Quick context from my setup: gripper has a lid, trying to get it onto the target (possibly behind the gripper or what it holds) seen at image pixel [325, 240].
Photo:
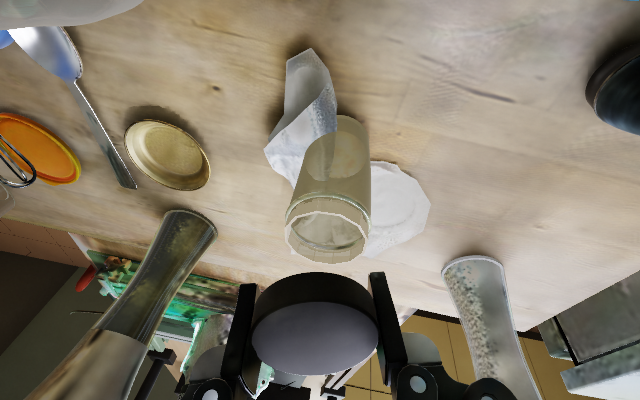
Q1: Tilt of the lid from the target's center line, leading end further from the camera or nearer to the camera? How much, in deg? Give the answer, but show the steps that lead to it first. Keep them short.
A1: If it were straight, the lid would be seen about 66° from end-on
It's seen about 54° from end-on
Its back end leans 66 - 54 = 12° nearer to the camera, so its leading end points further from the camera
So: further, 12°
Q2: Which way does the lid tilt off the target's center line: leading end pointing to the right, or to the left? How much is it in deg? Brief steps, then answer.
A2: Leading end at [314, 313]
10 mm back along its center line: [315, 335]
If it were straight, that would be at [311, 337]
The difference has a component of 3.7 px to the right
At about 2.52 px/mm, that's 3.7 / 2.52 = 1.5 mm
Its back end leans asin(1.5 / 10) = 9° that way, so its leading end points to the left
So: left, 9°
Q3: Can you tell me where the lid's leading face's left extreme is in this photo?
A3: [254, 310]
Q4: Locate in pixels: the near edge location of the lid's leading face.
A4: [319, 269]
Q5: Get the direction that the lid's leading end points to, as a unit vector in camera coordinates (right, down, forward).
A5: [-0.03, -0.52, 0.85]
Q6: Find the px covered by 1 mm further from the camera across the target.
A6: 1.2
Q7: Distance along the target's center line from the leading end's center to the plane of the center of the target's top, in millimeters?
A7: 39.3 mm
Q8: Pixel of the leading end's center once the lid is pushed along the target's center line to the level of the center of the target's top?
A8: [326, 240]
